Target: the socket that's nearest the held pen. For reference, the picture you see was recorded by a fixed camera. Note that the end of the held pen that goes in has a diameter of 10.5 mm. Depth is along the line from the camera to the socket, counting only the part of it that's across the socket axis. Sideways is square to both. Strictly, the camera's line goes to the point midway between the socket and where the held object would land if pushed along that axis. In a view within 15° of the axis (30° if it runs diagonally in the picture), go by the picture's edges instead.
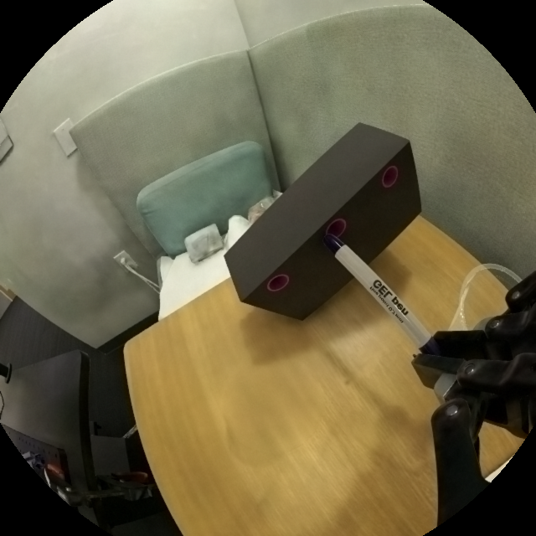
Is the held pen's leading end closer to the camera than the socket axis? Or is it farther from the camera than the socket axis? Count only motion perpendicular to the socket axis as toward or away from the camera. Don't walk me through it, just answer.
closer
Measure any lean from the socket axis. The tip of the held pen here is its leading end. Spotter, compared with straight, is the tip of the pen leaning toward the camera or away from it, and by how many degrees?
Toward the camera, 14°
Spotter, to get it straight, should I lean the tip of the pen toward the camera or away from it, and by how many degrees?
Away from the camera, 14°
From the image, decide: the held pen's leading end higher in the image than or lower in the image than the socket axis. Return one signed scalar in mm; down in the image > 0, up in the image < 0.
8.6
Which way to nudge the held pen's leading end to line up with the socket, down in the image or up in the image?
up
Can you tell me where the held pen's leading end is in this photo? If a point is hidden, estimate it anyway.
(325, 236)
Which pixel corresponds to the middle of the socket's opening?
(336, 229)
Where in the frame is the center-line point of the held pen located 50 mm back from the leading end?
(380, 291)
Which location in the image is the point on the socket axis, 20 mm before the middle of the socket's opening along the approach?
(354, 247)
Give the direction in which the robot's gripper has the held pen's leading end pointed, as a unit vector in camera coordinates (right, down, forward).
[-0.55, -0.69, 0.47]
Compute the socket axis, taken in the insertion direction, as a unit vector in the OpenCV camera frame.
[-0.37, -0.67, 0.65]
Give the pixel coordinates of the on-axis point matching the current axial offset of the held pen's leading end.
(337, 230)
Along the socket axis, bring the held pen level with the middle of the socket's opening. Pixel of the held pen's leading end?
(324, 235)
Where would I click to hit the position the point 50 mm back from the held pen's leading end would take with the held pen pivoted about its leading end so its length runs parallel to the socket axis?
(374, 292)
